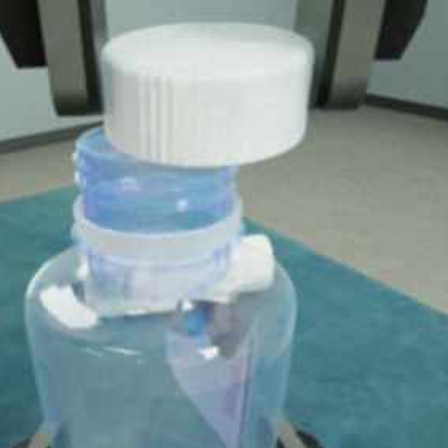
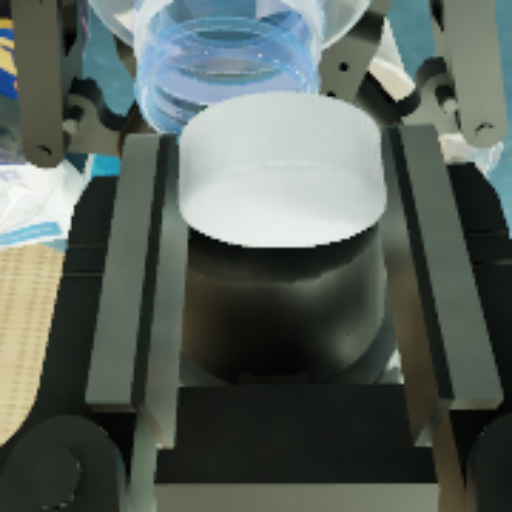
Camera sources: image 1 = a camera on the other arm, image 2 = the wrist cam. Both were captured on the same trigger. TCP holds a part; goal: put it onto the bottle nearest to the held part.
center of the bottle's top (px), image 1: [155, 137]
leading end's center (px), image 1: [203, 128]
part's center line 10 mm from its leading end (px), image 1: [205, 57]
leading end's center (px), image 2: [279, 143]
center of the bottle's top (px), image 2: [227, 107]
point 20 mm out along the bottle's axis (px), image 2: [225, 227]
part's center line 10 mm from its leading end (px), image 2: [281, 202]
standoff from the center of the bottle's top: 2.8 mm
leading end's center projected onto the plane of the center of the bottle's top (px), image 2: [278, 128]
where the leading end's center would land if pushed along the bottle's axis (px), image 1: [203, 147]
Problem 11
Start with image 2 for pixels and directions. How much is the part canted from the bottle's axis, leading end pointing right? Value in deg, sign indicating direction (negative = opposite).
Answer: 0
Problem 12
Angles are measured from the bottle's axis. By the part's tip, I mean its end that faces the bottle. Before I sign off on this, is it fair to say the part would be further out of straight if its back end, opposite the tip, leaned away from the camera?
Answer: Yes
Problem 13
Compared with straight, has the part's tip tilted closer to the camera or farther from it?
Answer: Closer to the camera.
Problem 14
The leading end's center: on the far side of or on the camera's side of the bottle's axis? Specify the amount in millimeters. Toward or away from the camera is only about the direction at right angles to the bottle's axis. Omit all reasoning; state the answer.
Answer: far side, 6.1 mm
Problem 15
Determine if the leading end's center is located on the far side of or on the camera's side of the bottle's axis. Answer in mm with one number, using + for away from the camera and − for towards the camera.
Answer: 6.1
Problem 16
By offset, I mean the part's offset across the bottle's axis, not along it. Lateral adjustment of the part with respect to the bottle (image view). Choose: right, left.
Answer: Left
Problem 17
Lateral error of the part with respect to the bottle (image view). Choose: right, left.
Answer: Right
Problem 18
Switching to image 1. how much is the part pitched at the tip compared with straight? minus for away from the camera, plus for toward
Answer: -5°
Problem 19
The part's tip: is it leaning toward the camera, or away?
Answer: away
